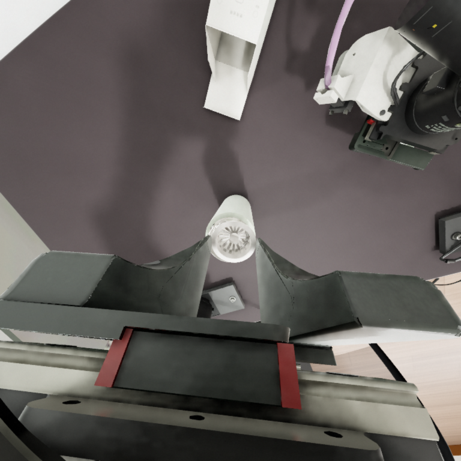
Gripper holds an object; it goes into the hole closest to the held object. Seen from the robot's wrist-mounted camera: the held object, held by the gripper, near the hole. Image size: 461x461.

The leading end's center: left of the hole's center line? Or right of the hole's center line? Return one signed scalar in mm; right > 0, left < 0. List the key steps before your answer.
Leading end at [234, 236], hole at [229, 242]
Gap along the axis ≈ 9.3 mm
Pushed straight in, it lands at [234, 232]
Its miss has a component of 4.0 px right
Scale that way ≈ 0.91 px/mm
Offset = 4.0 / 0.91 = 4.4 mm
Answer: 4.4

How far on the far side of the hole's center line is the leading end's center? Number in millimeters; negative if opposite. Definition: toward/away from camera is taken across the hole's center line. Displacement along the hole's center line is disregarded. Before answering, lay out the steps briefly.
Leading end at [234, 236], hole at [229, 242]
Gap along the axis ≈ 9.3 mm
Pushed straight in, it lands at [234, 232]
Its miss has a component of 10.8 px towards the camera
Scale that way ≈ 0.84 px/mm
Offset = 10.8 / 0.84 = 12.9 mm
Answer: -12.9
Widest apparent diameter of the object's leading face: 30 px
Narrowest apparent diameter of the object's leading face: 27 px
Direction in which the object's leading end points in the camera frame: [0.08, -0.35, 0.93]
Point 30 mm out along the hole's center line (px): [226, 255]
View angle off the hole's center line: 25°
